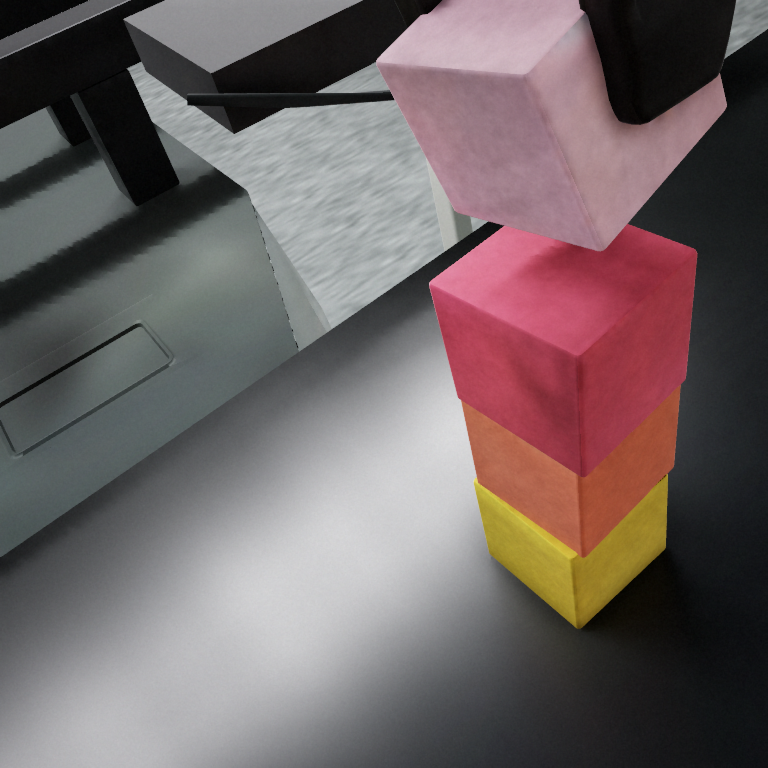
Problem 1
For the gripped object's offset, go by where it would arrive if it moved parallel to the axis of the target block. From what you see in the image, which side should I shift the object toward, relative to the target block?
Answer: The left

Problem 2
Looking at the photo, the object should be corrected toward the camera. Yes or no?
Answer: Yes

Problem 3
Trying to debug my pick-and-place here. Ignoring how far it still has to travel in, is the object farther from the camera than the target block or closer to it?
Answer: Farther

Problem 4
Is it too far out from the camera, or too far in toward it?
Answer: Too far out from the camera, 4.7 mm.

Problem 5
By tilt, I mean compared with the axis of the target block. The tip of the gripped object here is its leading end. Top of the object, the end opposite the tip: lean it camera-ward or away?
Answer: Away

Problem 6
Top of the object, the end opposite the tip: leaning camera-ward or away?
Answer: Camera-ward

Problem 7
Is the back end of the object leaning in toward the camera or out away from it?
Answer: toward

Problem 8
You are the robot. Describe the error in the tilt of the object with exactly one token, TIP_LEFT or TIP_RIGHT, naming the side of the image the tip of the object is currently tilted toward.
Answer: TIP_RIGHT

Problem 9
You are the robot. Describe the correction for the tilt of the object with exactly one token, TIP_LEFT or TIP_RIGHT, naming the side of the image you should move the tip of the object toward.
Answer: TIP_LEFT

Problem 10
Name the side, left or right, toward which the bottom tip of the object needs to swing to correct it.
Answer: left
